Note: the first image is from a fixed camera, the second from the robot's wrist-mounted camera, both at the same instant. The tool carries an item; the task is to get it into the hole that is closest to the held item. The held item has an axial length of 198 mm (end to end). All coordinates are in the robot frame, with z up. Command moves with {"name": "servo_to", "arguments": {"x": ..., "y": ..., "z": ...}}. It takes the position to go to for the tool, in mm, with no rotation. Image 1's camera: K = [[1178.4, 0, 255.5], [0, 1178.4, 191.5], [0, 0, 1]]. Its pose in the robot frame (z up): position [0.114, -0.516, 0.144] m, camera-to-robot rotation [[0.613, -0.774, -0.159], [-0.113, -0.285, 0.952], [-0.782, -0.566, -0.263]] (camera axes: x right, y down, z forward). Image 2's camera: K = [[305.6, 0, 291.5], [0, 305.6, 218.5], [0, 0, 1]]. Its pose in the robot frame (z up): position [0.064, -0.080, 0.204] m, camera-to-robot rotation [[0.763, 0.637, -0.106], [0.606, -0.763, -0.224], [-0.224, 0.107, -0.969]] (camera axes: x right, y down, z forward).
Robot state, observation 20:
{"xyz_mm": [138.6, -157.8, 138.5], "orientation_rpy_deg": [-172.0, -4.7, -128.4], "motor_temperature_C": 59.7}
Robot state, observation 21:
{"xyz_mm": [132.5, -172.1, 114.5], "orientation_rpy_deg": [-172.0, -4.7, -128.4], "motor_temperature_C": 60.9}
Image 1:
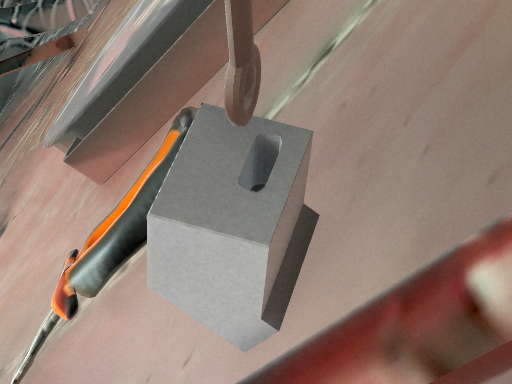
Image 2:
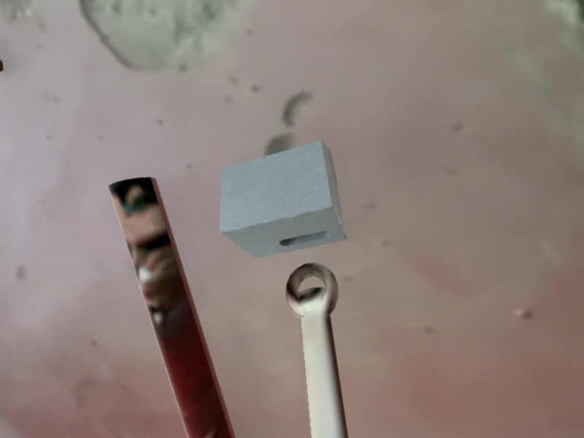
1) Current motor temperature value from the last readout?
60.9 C

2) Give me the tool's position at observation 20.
[138.6, -157.8, 138.5]
